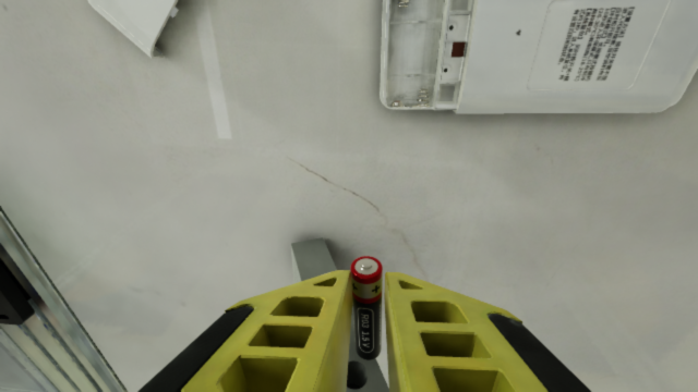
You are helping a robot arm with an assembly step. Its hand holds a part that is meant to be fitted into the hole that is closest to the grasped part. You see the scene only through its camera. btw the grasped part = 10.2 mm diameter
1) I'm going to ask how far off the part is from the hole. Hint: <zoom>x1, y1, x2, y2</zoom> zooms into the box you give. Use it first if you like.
<zoom>290, 262, 420, 392</zoom>
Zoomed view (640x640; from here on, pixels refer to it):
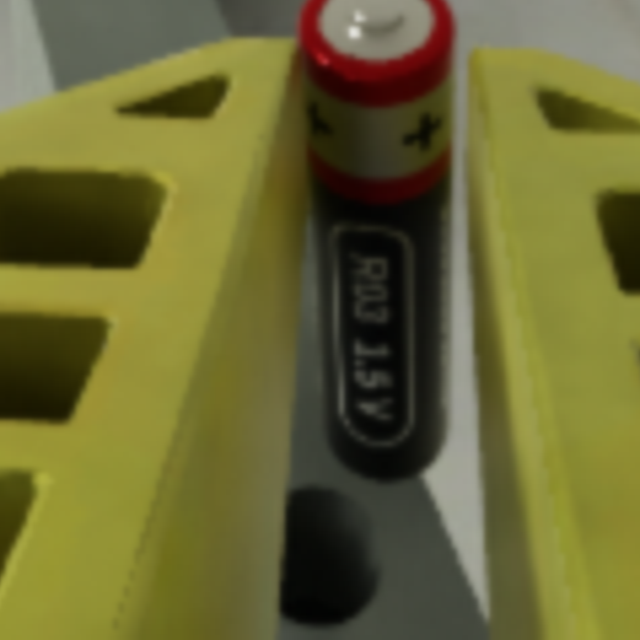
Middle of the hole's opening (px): (317, 553)
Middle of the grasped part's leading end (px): (385, 424)
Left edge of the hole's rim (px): (250, 541)
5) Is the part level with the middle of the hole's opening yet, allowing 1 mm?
No
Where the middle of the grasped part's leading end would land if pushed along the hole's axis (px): (371, 531)
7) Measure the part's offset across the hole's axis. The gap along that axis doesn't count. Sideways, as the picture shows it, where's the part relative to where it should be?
Too far right
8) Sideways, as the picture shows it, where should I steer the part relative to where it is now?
Further left
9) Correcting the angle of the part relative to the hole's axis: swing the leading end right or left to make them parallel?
Left
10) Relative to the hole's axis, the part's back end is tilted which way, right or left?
Left
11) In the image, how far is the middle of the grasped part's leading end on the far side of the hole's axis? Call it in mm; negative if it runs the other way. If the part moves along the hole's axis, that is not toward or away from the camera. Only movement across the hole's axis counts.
+2.6
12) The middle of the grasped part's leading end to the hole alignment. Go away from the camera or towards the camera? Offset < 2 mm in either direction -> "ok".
Towards
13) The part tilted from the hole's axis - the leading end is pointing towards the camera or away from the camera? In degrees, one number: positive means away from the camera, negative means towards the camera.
+1
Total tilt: 5°
